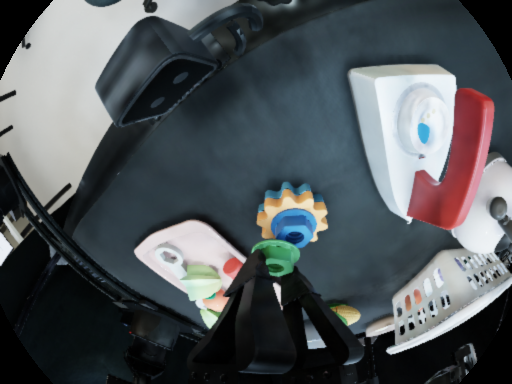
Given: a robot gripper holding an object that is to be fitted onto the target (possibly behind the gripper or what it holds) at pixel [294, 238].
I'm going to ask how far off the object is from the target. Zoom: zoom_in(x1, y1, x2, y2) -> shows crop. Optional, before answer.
zoom_in(240, 200, 350, 310)
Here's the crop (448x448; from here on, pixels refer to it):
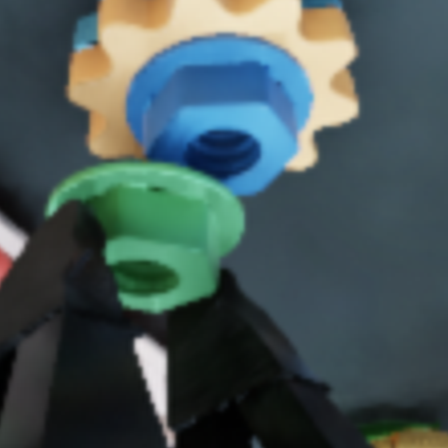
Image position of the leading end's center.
(145, 216)
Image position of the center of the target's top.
(223, 154)
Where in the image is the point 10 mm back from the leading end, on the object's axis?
(141, 266)
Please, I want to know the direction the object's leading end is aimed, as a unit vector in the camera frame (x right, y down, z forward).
[0.13, -0.64, 0.76]
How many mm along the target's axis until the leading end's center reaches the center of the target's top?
5.8 mm
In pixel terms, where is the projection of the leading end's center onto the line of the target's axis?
(225, 181)
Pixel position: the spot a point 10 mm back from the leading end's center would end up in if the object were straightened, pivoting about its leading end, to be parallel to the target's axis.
(144, 263)
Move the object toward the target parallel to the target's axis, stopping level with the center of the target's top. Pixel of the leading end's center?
(146, 190)
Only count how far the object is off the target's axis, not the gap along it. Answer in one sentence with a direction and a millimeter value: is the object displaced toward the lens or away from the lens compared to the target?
It is displaced 9.3 mm away from the lens.
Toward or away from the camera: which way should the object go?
Toward the camera
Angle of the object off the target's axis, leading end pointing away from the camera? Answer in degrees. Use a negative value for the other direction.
-4
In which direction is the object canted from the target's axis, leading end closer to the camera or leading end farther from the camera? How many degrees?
4 degrees closer
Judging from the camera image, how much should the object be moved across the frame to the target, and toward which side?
13.7 mm toward the right
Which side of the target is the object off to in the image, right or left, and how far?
Left, 13.7 mm
